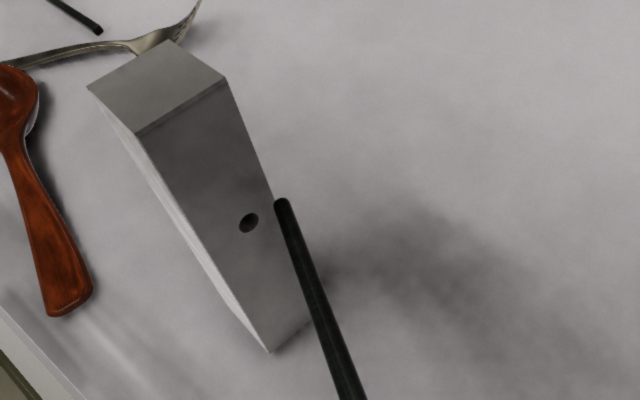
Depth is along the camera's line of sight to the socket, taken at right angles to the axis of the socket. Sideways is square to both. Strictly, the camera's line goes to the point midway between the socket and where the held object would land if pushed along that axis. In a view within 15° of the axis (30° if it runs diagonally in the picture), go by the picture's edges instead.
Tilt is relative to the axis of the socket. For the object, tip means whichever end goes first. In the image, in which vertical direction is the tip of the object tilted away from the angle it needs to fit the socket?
Up

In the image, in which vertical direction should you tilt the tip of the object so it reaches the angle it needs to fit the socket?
Down

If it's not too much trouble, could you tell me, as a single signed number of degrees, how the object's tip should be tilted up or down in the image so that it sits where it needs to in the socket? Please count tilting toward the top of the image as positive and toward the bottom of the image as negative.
-21°

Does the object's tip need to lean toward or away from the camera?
It needs to lean toward the camera.

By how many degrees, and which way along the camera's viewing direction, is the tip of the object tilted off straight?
7° away from the camera

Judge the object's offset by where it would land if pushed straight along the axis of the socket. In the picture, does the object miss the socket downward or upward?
It misses upward in the picture.
